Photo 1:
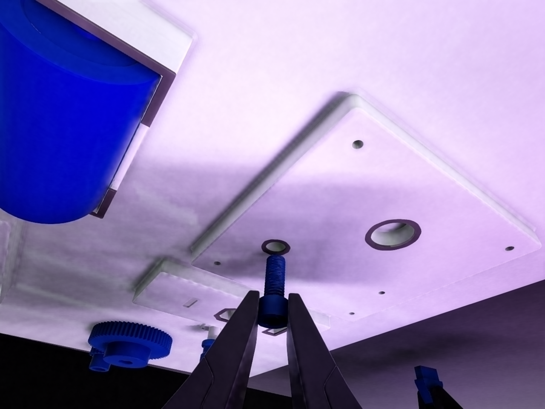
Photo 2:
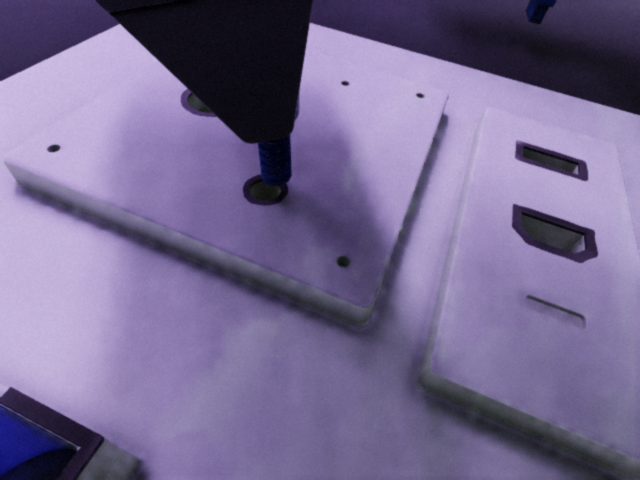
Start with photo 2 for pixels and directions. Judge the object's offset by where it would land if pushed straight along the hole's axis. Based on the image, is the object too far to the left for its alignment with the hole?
No
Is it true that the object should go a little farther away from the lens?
No
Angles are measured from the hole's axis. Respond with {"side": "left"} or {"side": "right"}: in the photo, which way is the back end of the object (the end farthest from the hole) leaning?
{"side": "left"}
